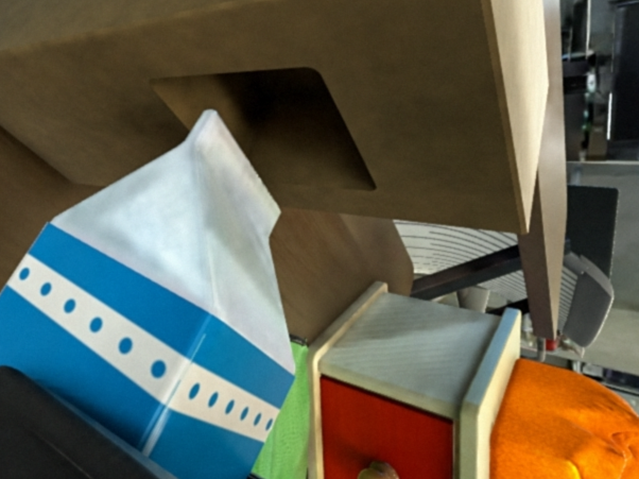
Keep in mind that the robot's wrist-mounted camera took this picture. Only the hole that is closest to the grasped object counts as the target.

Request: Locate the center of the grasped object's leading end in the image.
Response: (249,164)

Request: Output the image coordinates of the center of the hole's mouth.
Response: (262,135)

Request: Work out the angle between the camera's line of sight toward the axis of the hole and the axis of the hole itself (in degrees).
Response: 60.0°

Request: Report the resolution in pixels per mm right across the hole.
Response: 4.7

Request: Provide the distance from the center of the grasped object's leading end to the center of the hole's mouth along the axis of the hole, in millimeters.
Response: 9.4 mm

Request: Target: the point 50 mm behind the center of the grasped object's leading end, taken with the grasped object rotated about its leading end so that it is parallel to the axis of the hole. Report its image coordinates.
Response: (144,422)

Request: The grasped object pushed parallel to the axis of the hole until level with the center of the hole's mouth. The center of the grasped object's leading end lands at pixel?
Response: (264,126)

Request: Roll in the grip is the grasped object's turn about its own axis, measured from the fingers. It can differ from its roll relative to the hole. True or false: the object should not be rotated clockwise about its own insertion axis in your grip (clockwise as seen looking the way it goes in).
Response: True

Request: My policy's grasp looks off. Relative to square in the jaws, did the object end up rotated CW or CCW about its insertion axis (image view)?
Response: CW

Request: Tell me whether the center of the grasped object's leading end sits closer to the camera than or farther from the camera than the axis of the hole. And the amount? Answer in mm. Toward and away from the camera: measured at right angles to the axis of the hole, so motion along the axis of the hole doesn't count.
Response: Closer, 4.0 mm

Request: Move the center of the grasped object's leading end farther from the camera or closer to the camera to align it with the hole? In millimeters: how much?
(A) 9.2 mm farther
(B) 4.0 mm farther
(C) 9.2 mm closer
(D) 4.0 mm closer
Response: B

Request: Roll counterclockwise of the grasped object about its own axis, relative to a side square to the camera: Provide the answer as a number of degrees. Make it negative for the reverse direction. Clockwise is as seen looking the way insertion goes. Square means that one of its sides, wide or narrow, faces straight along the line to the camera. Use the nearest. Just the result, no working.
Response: 33.4

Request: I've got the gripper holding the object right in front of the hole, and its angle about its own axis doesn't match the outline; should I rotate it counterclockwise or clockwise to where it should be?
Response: Rotate it 6.6° counterclockwise.

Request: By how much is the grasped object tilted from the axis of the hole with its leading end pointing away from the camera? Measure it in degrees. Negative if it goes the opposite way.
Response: -6.5

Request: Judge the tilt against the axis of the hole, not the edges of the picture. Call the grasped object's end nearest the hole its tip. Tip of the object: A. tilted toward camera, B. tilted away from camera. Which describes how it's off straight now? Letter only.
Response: A

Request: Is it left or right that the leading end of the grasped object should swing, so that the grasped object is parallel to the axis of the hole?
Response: Left
